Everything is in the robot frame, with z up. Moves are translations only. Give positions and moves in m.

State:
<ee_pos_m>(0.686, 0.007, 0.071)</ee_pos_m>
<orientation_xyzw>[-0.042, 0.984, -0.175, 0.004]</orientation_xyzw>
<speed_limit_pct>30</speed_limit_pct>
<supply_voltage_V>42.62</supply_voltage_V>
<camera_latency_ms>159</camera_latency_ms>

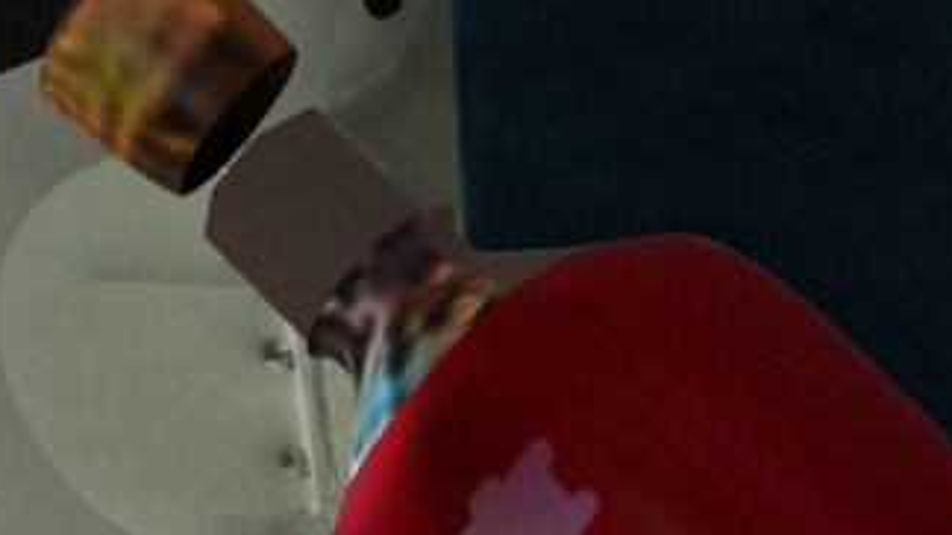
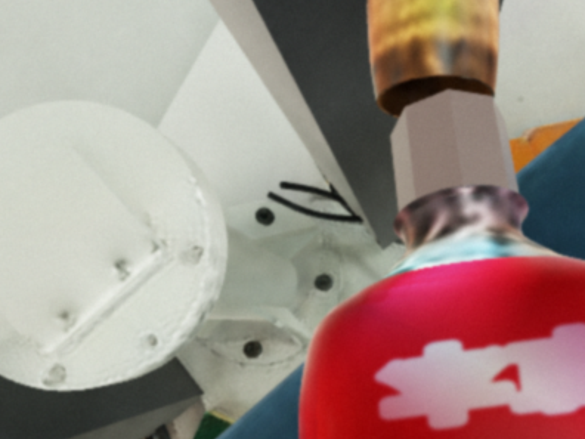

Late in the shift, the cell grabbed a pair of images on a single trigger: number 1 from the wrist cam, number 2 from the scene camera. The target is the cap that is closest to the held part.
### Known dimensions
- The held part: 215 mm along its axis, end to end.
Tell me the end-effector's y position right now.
0.007 m

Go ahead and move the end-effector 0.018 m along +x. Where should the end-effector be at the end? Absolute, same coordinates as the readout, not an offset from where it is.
(0.704, 0.007, 0.071)

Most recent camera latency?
159 ms
